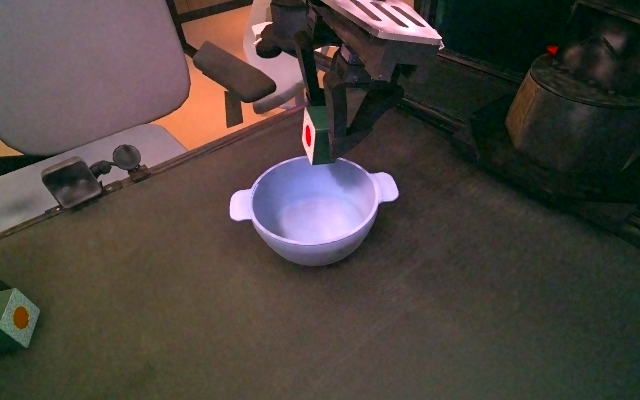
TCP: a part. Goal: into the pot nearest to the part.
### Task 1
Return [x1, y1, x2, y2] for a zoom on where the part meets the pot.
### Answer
[210, 70, 490, 350]
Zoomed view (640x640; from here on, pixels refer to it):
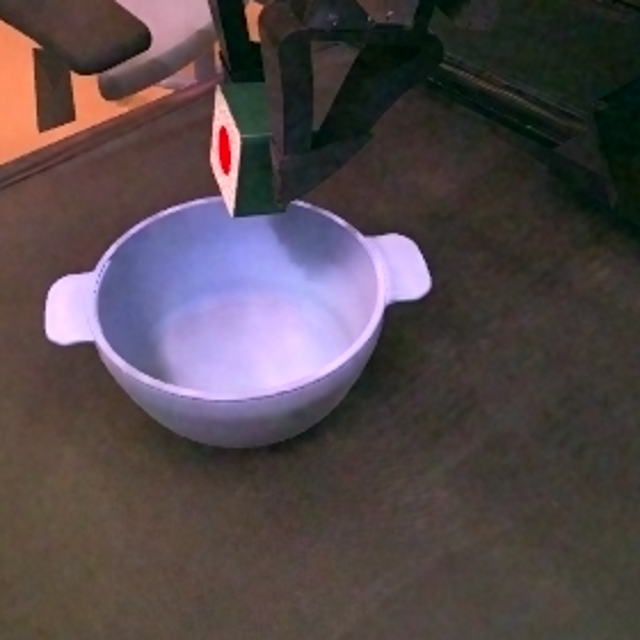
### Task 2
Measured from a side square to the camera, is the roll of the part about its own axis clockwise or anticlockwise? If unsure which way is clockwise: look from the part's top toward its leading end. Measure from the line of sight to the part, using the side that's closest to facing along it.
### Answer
anticlockwise
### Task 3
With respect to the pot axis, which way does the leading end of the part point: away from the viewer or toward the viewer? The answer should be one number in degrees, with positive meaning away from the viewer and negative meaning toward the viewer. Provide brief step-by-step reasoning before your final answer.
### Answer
Leading end at [246, 189]
30 mm back along its center line: [254, 124]
If it were straight, that would be at [241, 122]
The difference has a component of 1.7 px toward the viewer
At about 1.45 px/mm, that's 1.7 / 1.45 = 1.2 mm
Its top leans asin(1.2 / 30) = 2° that way, so its leading end points away from the viewer
=> +2
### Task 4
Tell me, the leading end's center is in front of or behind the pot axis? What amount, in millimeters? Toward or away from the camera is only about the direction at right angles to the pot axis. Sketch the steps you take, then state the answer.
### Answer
Leading end at [246, 189], pot at [235, 283]
Gap along the axis ≈ 34.2 mm
Pushed straight in, it lands at [252, 255]
Its miss has a component of 26.7 px away from the viewer
Scale that way ≈ 1.6 px/mm
Offset = 26.7 / 1.6 = 16.7 mm
=> 16.7 mm behind
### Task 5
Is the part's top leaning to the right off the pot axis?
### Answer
yes
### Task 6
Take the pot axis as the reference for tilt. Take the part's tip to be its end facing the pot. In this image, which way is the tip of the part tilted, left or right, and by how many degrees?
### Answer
Left, 9 degrees
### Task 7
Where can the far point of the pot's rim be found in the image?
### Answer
[228, 199]
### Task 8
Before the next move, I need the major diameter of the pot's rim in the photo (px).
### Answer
283
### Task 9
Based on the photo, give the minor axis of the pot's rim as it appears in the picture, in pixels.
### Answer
191
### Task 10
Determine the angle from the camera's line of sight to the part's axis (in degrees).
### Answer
53
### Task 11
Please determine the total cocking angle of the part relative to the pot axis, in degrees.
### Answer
9
